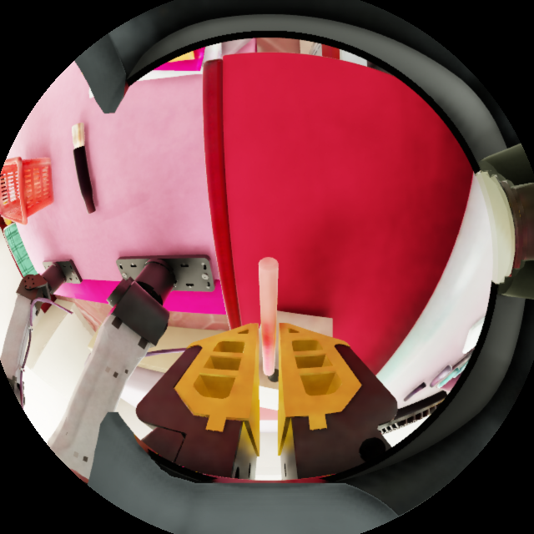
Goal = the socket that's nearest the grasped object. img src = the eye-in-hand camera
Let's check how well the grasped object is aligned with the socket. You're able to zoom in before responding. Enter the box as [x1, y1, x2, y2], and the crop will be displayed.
[230, 310, 330, 410]
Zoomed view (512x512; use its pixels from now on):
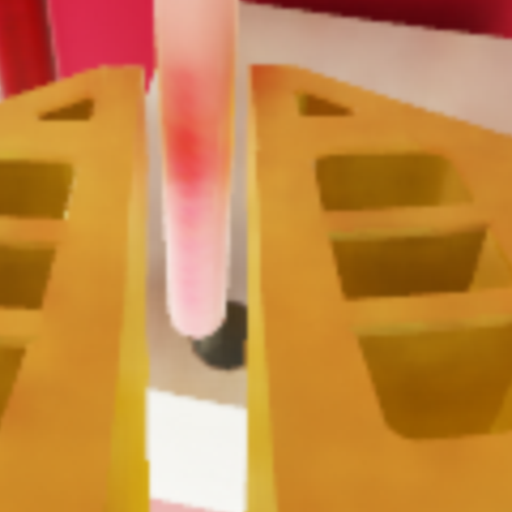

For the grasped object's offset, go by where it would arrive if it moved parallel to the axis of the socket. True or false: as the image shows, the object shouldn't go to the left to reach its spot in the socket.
True

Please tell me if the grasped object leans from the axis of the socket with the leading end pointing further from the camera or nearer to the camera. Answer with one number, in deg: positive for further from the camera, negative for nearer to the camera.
-1

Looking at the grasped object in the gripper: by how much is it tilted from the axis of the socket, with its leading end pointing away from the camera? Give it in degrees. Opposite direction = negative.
-1

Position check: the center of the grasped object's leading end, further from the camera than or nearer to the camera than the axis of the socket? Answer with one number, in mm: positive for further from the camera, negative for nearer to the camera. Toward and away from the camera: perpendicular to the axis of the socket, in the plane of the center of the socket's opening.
1

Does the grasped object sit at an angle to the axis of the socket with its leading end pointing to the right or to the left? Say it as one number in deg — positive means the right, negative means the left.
0
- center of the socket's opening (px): [226, 335]
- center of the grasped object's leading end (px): [197, 312]
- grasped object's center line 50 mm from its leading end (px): [196, 56]
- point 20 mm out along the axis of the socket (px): [230, 265]
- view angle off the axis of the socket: 24°
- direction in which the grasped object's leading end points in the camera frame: [0.01, 0.84, 0.54]
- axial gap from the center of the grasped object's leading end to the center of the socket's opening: 6 mm
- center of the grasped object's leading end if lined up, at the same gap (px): [227, 317]
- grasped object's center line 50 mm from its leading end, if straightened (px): [198, 66]
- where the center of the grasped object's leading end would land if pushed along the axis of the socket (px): [197, 330]
